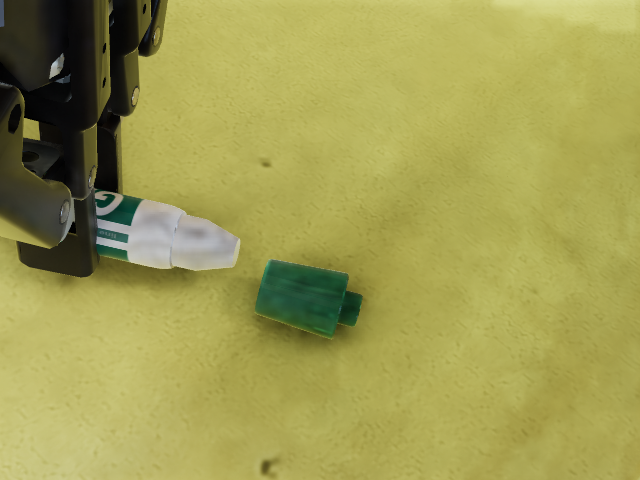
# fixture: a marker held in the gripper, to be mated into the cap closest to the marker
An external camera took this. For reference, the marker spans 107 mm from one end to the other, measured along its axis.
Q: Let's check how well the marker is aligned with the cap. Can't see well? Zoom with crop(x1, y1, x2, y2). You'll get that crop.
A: crop(40, 110, 330, 400)
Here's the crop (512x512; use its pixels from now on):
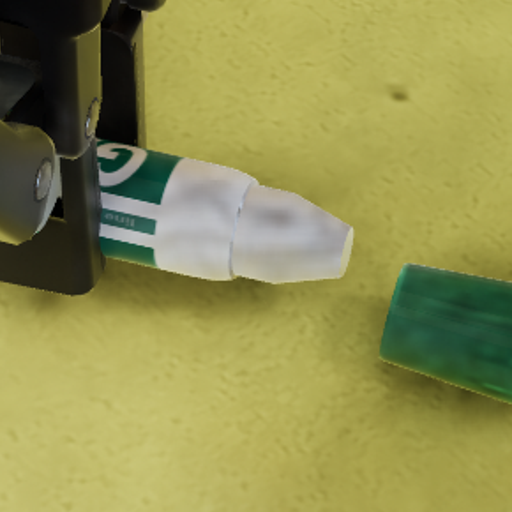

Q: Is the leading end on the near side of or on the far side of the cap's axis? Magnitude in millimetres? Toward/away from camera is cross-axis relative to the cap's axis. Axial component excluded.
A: Can't tell exactly from this view: probably between 22.0 mm to the near side and 6.0 mm to the near side. I'd look again from closer, or from another side.

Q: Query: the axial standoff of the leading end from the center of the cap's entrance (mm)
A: 8.5 mm

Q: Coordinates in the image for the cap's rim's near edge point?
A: (388, 310)

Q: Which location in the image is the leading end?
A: (346, 252)

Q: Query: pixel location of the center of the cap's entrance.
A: (392, 310)

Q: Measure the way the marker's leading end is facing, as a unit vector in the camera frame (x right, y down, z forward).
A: [0.97, 0.22, -0.08]

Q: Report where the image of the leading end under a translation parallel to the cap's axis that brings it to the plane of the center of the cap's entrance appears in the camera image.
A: (399, 266)

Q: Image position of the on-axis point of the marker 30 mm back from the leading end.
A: (160, 210)

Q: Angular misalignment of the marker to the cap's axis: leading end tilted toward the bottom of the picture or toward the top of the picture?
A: Up

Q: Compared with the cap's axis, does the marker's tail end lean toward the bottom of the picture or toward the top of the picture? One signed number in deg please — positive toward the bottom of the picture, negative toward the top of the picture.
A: 2

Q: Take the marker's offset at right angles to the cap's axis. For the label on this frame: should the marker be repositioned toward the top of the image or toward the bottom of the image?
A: Bottom

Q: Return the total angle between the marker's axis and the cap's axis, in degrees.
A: 4°
